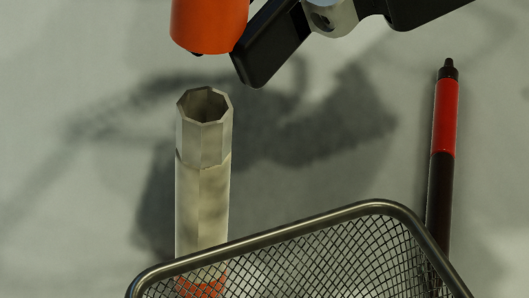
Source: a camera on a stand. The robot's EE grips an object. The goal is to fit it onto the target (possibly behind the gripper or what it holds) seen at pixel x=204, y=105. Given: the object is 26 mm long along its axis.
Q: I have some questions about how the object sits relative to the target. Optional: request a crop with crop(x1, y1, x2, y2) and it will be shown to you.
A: crop(90, 0, 320, 230)
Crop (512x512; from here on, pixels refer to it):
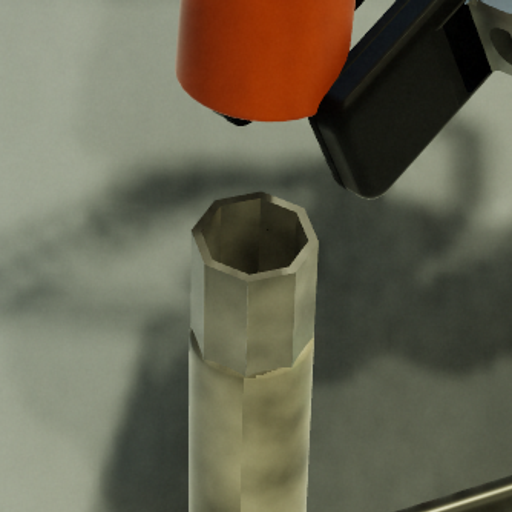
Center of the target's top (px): (254, 235)
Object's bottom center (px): (259, 79)
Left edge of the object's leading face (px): (173, 72)
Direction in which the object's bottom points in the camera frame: [-0.11, 0.81, 0.58]
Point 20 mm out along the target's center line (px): (257, 140)
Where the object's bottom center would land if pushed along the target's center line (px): (254, 258)
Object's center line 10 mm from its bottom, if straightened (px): (261, 26)
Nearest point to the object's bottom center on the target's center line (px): (259, 56)

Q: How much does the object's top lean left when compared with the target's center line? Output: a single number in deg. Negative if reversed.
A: -3

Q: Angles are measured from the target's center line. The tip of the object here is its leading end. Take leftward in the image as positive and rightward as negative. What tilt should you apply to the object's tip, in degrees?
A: -3°

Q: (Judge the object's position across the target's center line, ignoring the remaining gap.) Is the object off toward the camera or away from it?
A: toward

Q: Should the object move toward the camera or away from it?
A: away

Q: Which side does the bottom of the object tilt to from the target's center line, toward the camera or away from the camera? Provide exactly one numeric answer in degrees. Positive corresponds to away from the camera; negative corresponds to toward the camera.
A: -12

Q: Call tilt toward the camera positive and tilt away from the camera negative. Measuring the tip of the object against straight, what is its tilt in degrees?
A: +12°
